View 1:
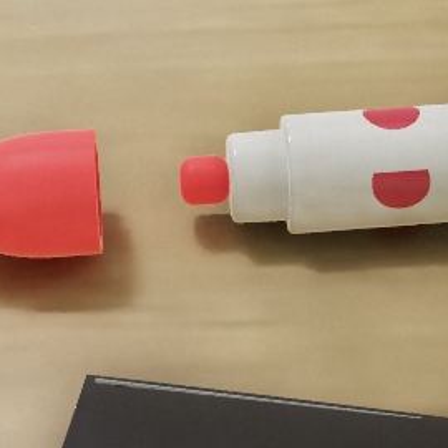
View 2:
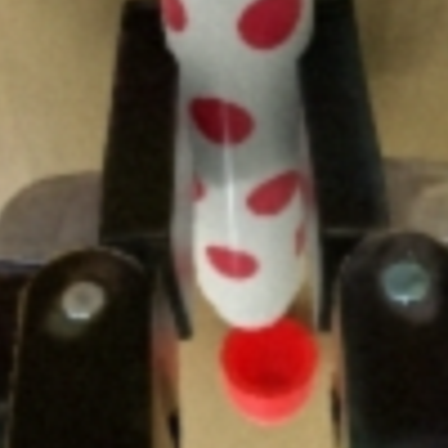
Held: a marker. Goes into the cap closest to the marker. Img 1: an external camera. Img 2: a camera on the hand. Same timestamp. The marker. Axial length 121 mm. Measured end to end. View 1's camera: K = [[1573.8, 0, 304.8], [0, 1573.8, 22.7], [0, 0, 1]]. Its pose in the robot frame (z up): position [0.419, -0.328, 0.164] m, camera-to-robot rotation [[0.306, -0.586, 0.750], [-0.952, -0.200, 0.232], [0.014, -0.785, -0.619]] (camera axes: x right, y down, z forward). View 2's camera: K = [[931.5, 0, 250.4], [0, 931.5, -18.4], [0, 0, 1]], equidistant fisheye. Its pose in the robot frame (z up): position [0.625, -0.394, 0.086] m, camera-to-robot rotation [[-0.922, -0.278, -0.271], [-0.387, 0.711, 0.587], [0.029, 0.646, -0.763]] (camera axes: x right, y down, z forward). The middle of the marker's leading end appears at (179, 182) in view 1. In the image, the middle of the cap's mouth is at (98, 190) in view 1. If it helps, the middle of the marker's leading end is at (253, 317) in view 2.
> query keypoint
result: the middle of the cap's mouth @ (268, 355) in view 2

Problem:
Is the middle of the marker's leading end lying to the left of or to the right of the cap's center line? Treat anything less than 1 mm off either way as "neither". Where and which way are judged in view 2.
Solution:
left

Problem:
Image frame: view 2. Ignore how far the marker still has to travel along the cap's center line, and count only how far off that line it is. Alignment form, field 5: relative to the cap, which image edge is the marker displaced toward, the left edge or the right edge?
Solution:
Left edge

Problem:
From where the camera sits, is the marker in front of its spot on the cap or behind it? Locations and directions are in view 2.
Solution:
behind

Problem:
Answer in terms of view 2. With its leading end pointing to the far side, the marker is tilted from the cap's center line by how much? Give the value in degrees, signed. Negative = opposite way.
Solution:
0

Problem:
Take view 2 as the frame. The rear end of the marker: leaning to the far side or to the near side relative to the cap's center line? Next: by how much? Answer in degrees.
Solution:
0°
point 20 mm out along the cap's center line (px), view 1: (241, 180)
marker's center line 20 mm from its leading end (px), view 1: (319, 172)
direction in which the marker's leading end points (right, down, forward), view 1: [-0.99, 0.06, -0.09]
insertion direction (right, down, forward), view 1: [-0.99, 0.06, -0.10]
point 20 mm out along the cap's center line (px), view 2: (267, 300)
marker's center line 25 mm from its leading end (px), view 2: (249, 237)
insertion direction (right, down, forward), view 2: [0.03, 0.76, 0.65]
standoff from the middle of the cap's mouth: 11 mm
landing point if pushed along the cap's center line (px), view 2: (254, 347)
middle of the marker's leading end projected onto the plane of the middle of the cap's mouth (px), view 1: (98, 187)
